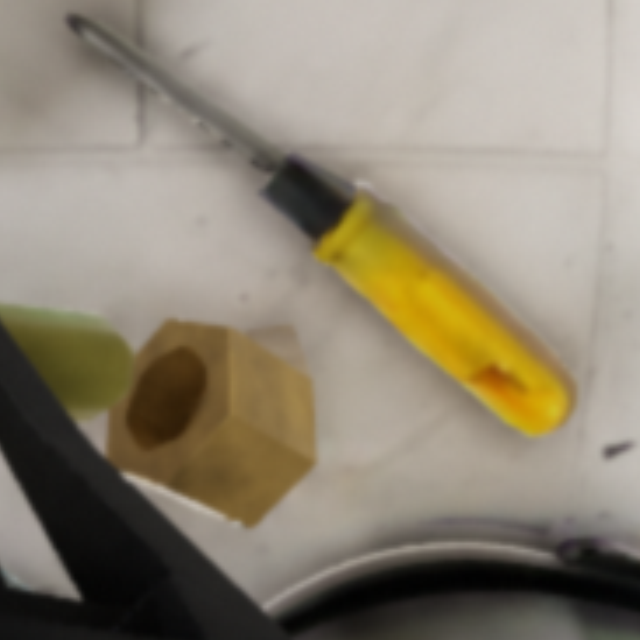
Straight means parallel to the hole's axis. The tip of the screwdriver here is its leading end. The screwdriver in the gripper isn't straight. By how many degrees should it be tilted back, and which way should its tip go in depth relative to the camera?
10°, tip toward the camera

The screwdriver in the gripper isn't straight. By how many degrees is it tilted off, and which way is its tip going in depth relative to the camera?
10°, tip away from the camera

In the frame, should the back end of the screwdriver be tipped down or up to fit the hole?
up

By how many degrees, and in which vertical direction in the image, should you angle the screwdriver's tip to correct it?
18° down
